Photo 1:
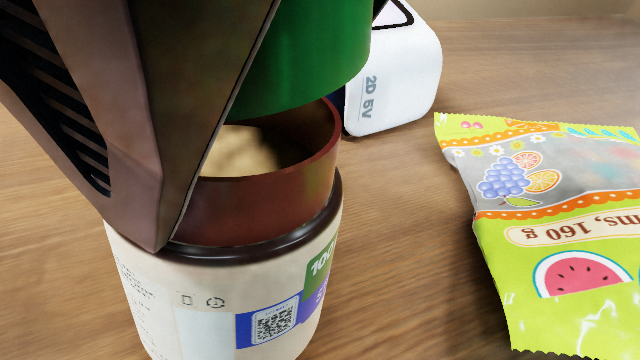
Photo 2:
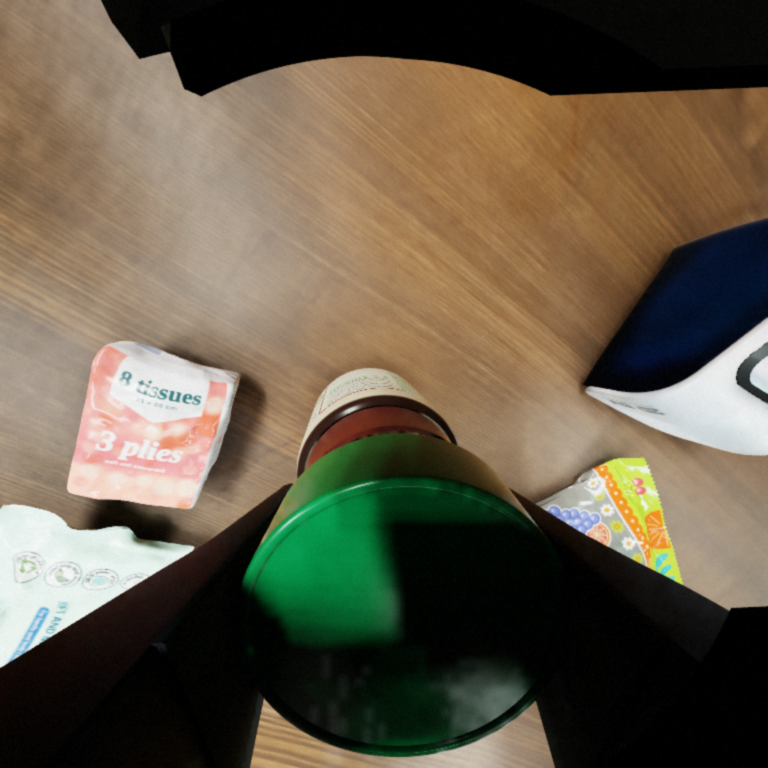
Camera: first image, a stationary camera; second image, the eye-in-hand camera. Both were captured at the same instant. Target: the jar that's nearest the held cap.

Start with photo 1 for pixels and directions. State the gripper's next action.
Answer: Tilt the held cap's back end 7° right and 3° to the far side, pivoting on its leading end. Shift the held cap 1 mm right. Then guide it straight on.
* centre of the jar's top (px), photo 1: [227, 111]
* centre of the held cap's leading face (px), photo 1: [222, 43]
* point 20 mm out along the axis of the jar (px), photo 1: [224, 32]
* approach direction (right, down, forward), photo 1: [-0.11, 0.80, 0.60]
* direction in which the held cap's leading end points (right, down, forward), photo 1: [0.00, 0.75, 0.66]
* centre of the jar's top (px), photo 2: [390, 509]
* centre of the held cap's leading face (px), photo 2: [398, 552]
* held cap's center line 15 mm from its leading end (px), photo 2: [403, 606]
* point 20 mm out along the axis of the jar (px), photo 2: [402, 561]
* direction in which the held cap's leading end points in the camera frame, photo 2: [-0.02, -0.18, 0.98]
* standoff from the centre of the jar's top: 18 mm
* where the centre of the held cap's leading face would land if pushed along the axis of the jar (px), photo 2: [388, 508]
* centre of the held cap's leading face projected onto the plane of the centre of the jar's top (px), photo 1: [225, 112]
